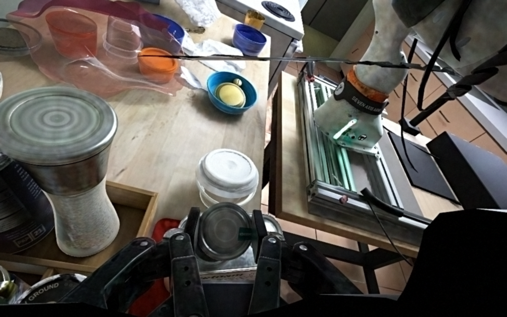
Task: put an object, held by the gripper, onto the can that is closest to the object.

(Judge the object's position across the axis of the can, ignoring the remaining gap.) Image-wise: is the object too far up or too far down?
Too far down
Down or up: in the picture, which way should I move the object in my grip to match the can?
up
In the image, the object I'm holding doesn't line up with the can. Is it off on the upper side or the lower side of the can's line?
lower
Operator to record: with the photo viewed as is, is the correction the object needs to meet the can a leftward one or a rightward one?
Rightward
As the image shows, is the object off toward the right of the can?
No
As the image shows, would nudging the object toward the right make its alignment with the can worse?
No
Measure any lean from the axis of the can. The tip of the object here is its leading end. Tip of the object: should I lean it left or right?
Left.
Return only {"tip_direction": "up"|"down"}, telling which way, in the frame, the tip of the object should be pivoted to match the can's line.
{"tip_direction": "down"}
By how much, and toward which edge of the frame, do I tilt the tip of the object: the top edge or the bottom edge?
14° toward the bottom edge
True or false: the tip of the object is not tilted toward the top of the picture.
False
